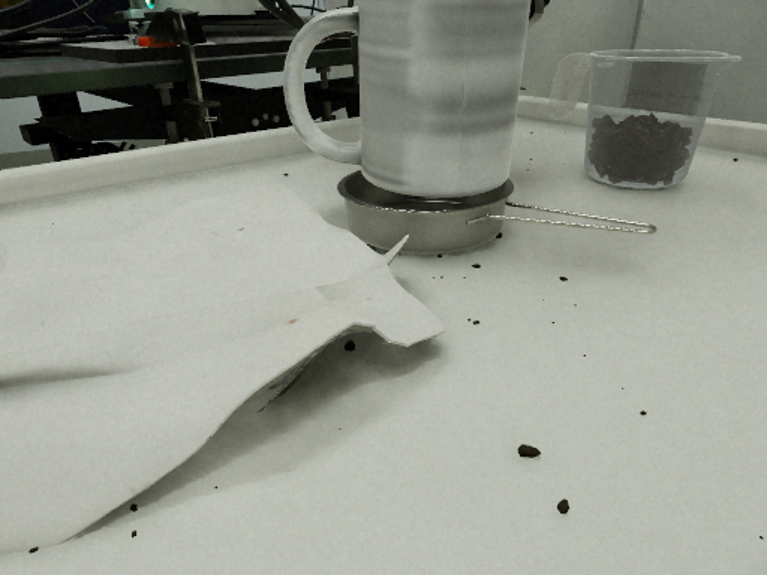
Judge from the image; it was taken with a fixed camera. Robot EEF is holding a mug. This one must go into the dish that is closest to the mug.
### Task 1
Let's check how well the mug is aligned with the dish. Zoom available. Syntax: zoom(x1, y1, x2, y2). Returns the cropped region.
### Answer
zoom(310, 0, 640, 330)
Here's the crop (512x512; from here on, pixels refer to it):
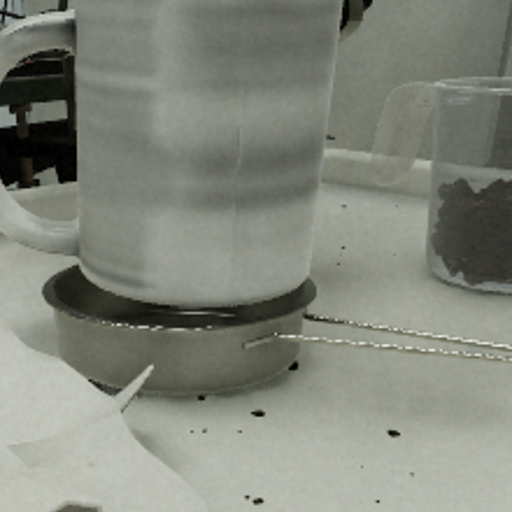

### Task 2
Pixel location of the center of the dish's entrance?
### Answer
(177, 283)

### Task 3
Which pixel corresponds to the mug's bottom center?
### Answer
(192, 267)

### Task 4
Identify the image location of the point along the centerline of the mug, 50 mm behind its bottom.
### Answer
(200, 120)

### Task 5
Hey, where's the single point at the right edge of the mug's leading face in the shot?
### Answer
(307, 270)

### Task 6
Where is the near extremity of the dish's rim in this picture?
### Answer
(176, 323)

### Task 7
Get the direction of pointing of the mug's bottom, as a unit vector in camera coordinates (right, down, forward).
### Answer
[0.00, 0.86, 0.51]

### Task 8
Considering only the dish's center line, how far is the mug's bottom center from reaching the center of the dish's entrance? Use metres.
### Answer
0.0057 m

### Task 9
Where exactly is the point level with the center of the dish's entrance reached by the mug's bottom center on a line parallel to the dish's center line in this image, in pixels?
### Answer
(192, 282)

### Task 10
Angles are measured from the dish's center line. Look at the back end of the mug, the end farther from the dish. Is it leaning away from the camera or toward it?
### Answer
Toward it

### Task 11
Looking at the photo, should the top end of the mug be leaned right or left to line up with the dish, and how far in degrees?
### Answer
Left, 2°

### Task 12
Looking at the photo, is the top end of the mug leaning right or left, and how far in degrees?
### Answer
Right, 2°

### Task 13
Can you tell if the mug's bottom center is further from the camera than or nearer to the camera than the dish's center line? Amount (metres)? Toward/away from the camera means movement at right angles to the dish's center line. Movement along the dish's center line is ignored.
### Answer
Can't tell exactly from this view: somewhere between 0.0050 m nearer and 0.0080 m further. A closer look or another angle would help.
